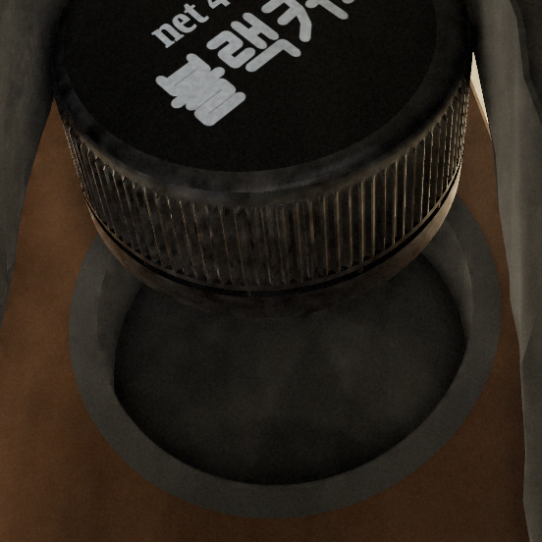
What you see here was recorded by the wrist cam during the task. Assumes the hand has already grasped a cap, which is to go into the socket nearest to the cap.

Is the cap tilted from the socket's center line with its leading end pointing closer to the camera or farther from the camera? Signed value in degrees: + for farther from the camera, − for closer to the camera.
1
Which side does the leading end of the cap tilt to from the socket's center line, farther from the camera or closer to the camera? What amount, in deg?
Farther, 1°
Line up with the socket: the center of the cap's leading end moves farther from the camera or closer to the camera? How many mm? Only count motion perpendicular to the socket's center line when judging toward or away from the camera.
Closer, 7.7 mm
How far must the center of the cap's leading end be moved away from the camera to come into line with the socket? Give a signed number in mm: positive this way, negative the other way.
-7.7
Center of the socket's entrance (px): (285, 293)
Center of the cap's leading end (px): (272, 148)
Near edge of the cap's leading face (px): (287, 321)
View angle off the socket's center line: 32°
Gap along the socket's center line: 15.3 mm
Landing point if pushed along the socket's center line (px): (280, 234)
